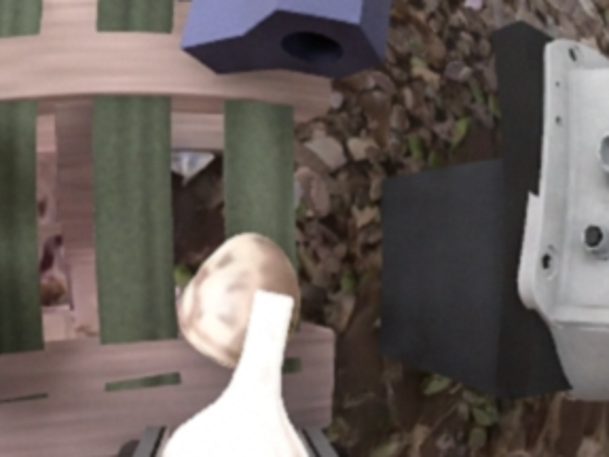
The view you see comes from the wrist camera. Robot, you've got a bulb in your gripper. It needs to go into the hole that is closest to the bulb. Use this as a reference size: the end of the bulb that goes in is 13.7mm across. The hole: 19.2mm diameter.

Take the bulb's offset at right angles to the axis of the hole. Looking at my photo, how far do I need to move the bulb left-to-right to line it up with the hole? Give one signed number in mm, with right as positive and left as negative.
-2.2 mm
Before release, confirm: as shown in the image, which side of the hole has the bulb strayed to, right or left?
Right
